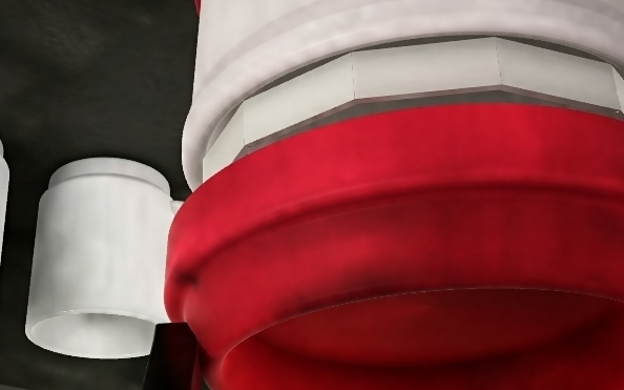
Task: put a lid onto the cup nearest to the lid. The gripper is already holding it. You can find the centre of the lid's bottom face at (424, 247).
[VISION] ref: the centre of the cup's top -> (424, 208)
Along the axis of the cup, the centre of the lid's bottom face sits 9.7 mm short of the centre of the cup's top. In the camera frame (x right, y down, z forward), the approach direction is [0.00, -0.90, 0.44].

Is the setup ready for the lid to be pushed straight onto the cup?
No. Shift the lid 4.9 mm farther from the camera. Then slide it straight on.
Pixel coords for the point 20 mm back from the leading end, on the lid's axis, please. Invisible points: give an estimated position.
(437, 356)
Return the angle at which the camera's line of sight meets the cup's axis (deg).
65 deg
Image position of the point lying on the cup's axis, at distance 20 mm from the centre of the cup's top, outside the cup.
(435, 311)
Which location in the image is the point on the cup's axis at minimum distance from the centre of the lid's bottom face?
(429, 257)
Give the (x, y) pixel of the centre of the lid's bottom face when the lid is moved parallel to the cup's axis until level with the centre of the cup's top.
(419, 197)
